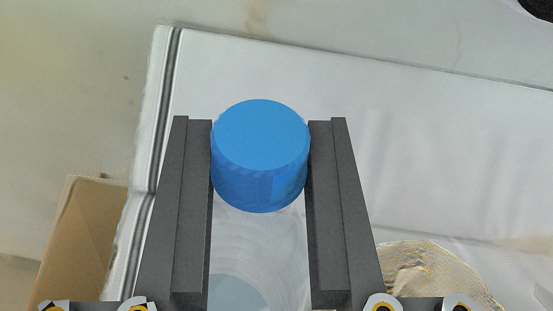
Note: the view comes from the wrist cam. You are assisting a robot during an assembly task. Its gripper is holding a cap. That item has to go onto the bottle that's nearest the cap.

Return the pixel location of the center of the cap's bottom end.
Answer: (258, 171)
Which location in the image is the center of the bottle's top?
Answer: (261, 182)
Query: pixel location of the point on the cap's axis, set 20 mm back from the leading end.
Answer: (260, 134)
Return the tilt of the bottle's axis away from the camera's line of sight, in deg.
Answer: 33 degrees
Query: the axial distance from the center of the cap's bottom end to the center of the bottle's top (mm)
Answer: 4.3 mm
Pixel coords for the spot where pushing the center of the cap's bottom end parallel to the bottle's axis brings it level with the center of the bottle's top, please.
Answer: (257, 178)
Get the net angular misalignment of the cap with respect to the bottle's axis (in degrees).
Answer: 7 degrees
